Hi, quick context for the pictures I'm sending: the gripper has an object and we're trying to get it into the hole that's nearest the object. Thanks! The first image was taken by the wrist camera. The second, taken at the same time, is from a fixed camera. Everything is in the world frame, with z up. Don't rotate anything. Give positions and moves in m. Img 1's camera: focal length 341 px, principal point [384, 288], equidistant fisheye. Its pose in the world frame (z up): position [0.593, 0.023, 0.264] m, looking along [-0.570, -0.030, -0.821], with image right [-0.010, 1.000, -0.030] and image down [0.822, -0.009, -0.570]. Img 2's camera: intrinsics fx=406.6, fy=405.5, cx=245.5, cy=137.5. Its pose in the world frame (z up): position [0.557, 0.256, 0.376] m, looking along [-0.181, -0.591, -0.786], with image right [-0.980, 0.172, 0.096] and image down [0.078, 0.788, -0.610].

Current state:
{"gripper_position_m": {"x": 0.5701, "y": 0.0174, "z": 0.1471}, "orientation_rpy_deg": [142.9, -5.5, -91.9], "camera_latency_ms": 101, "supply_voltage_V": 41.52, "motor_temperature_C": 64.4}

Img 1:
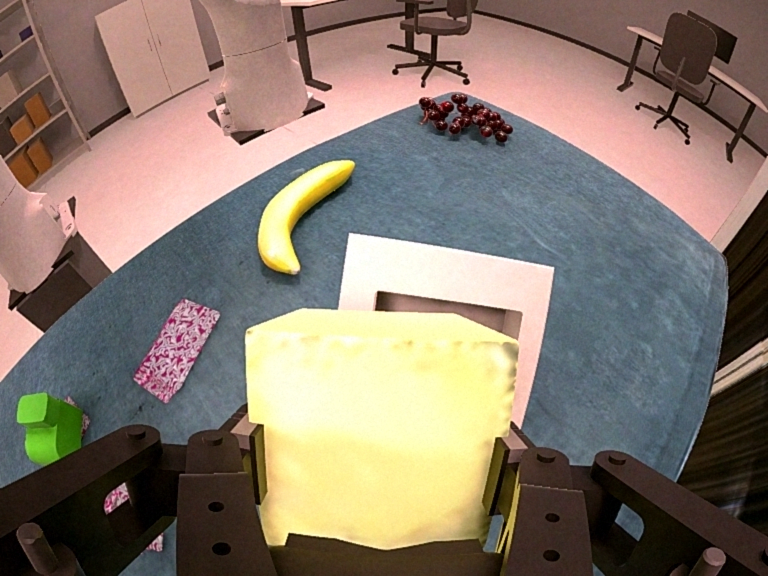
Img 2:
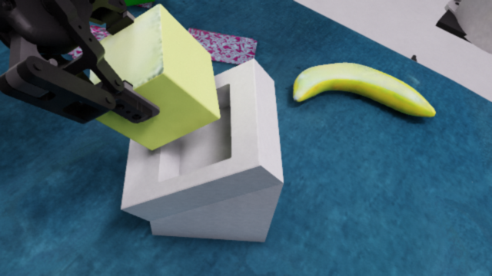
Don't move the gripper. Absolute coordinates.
{"x": 0.5701, "y": 0.0174, "z": 0.1471}

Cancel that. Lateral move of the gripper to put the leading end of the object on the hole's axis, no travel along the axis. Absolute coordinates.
{"x": 0.5679, "y": 0.0475, "z": 0.1488}

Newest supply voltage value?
41.52 V
